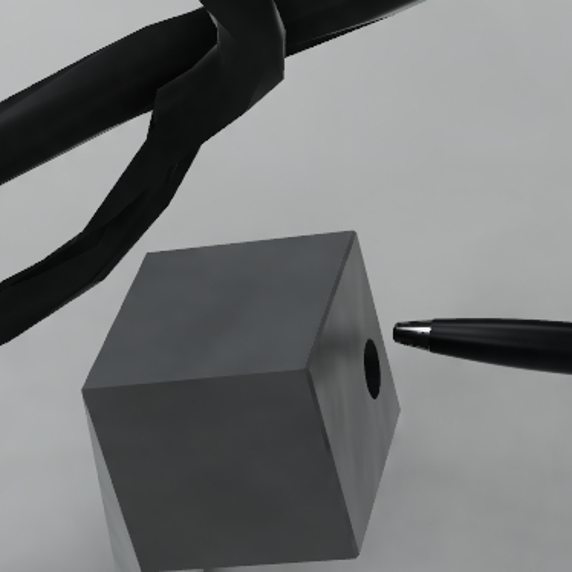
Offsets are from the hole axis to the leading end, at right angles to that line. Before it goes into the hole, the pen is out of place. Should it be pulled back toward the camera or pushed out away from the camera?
Pulled back
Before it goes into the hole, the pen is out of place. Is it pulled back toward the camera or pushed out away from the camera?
Pushed out
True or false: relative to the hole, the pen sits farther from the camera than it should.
True
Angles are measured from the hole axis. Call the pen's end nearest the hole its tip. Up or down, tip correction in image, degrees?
Down 10.6°
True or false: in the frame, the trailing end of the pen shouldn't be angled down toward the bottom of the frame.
True
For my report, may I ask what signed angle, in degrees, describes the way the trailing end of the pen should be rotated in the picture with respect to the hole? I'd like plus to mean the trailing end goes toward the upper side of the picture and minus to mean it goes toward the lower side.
+10.6°
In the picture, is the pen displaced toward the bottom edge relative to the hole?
No
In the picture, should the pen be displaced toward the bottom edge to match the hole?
Yes
